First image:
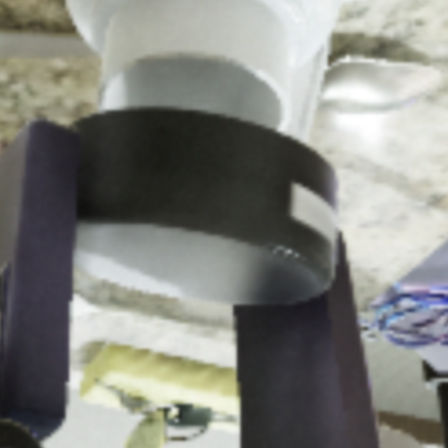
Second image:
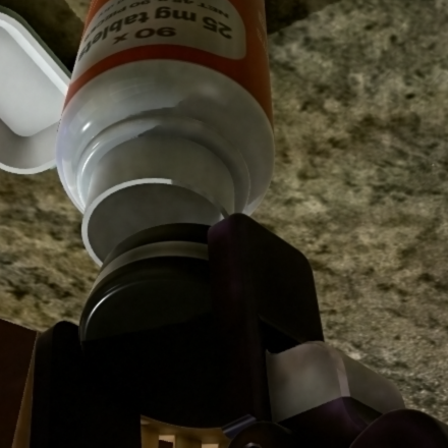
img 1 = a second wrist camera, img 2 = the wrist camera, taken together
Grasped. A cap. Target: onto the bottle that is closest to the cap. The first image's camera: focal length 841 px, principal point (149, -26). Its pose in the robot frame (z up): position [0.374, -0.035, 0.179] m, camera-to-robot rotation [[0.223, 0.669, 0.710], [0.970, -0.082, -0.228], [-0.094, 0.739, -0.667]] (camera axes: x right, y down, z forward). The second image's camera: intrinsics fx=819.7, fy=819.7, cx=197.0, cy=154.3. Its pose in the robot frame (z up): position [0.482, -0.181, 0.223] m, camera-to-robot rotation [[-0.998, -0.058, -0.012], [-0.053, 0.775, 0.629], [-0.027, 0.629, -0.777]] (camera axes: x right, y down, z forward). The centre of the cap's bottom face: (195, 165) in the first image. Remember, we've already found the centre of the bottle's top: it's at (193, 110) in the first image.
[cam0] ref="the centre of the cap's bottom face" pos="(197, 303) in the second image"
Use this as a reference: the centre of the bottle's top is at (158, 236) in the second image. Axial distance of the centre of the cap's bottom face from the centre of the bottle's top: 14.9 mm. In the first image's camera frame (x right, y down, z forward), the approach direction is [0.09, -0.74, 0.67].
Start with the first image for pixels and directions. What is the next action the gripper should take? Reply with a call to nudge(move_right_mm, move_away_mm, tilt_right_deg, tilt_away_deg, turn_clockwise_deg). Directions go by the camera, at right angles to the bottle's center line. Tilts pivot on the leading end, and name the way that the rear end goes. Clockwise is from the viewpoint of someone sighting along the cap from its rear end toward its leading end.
nudge(-0.9, 9.0, 4, -10, 0)
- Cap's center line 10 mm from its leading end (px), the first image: (186, 235)
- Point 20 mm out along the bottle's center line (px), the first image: (185, 227)
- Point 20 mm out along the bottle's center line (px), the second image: (151, 312)
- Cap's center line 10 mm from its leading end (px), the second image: (188, 340)
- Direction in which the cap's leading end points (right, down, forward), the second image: [0.17, -0.53, 0.83]
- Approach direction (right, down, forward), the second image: [0.03, -0.63, 0.78]
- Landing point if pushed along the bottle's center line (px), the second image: (199, 248)
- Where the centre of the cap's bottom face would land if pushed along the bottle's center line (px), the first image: (201, 79)
